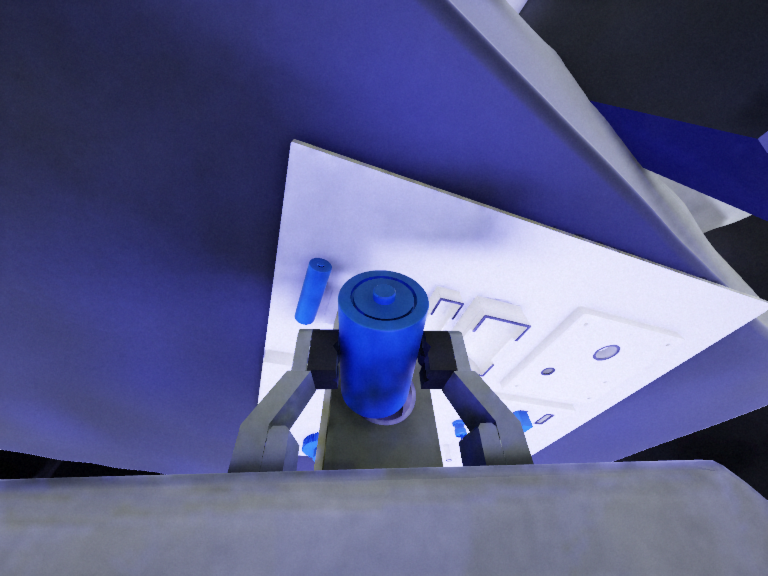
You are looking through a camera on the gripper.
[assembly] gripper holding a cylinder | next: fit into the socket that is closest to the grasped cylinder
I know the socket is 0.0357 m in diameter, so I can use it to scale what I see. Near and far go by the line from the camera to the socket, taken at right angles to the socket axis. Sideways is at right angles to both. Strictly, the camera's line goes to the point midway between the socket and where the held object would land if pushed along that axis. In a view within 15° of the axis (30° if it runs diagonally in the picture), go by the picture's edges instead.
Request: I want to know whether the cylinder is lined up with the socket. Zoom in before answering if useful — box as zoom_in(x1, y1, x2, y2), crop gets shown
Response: zoom_in(280, 270, 570, 560)
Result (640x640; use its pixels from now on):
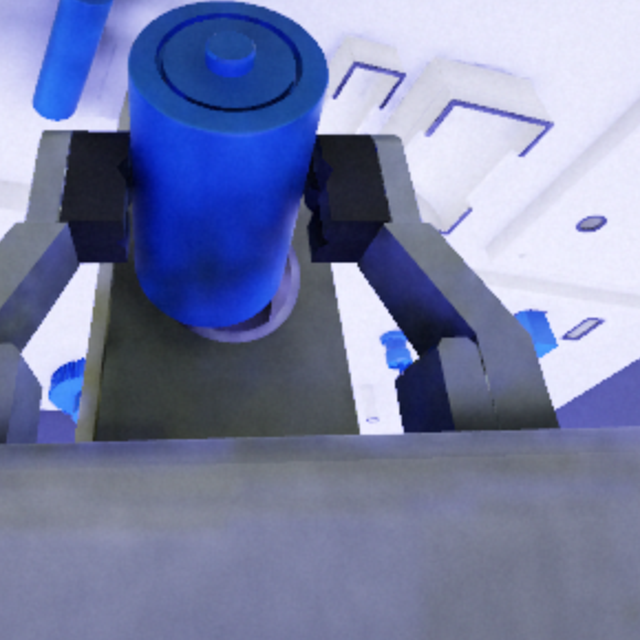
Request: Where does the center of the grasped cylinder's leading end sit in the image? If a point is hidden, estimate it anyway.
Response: (210, 255)
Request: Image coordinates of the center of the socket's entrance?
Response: (223, 258)
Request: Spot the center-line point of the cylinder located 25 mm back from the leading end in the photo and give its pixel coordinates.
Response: (217, 184)
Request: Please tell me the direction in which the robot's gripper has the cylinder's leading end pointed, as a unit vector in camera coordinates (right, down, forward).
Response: [-0.08, 0.77, 0.63]
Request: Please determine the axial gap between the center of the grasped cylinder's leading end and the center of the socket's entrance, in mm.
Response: 12
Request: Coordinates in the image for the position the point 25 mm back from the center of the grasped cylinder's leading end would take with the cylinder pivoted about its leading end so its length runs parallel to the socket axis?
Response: (244, 187)
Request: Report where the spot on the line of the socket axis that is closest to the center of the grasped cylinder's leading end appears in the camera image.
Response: (237, 231)
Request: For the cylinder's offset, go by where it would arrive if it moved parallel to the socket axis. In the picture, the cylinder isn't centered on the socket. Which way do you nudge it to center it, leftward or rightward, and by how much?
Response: Rightward, 3 mm
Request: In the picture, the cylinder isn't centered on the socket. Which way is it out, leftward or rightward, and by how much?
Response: Leftward, 3 mm
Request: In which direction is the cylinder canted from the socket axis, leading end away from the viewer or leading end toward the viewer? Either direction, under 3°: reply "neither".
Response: Away
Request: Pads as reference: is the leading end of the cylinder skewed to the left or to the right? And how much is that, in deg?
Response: 0°
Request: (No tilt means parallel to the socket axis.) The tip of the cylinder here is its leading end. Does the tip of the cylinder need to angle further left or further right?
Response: Further left
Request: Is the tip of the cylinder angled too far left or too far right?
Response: Too far right
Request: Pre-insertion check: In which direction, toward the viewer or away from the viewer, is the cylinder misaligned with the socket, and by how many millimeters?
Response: Toward the viewer, 9 mm
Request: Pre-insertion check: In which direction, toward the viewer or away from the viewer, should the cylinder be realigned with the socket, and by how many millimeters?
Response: Away from the viewer, 9 mm
